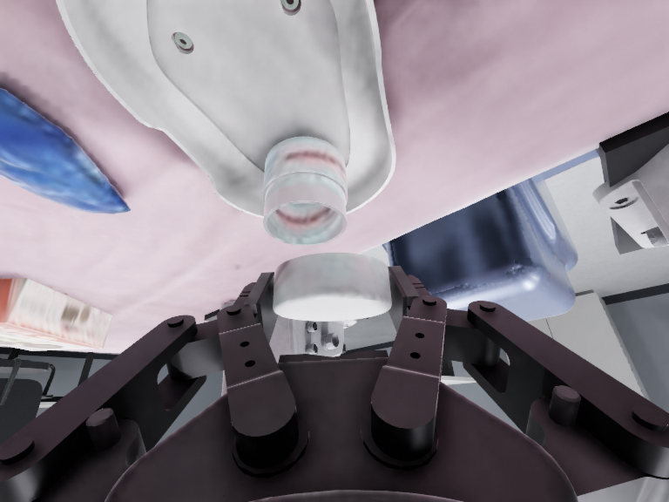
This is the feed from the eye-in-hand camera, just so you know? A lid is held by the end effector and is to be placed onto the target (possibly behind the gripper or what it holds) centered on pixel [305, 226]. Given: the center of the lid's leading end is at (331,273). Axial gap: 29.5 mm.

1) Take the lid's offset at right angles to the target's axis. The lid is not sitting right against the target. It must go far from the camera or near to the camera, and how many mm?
Far from the camera, by 3 mm.

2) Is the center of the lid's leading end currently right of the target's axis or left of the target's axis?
right

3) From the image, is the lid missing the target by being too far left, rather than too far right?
No

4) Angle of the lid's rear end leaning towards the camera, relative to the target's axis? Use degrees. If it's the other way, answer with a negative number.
-5

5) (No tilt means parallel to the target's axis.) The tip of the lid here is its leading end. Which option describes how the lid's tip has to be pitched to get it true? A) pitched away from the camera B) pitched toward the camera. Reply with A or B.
A

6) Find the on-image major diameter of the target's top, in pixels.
83 px

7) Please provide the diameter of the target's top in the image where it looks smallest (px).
44 px

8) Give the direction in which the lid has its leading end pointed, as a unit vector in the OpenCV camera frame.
[-0.03, -0.92, 0.38]

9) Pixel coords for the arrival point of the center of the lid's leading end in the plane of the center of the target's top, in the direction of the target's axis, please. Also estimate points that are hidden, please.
(329,222)

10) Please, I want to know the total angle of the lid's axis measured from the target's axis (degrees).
5 deg
